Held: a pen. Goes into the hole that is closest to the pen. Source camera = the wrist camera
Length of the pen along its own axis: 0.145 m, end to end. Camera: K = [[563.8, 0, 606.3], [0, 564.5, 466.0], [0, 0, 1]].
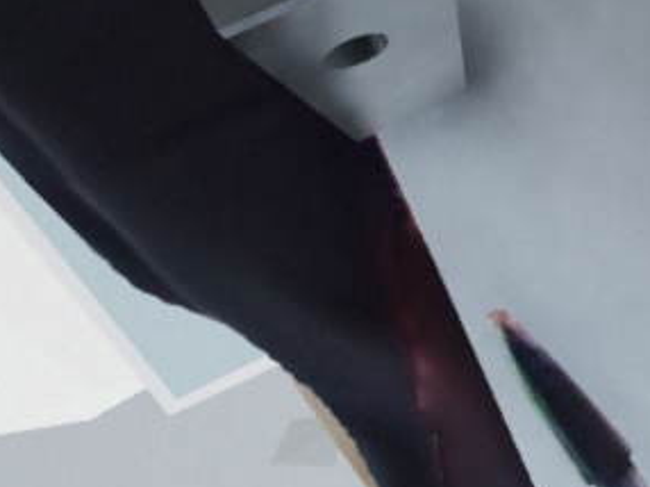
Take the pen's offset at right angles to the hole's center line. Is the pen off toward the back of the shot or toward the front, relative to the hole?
Toward the back

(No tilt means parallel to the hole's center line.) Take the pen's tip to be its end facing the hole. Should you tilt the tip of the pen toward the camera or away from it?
toward

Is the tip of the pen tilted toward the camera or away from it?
away

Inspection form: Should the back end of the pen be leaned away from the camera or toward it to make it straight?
The back end should be leaned 5.2° away from the camera.

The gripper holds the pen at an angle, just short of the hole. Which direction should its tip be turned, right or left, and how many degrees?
Right, 11.6 degrees

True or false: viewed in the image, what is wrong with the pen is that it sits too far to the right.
True

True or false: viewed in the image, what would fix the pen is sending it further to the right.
False

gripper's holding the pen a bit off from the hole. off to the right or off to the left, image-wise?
to the right
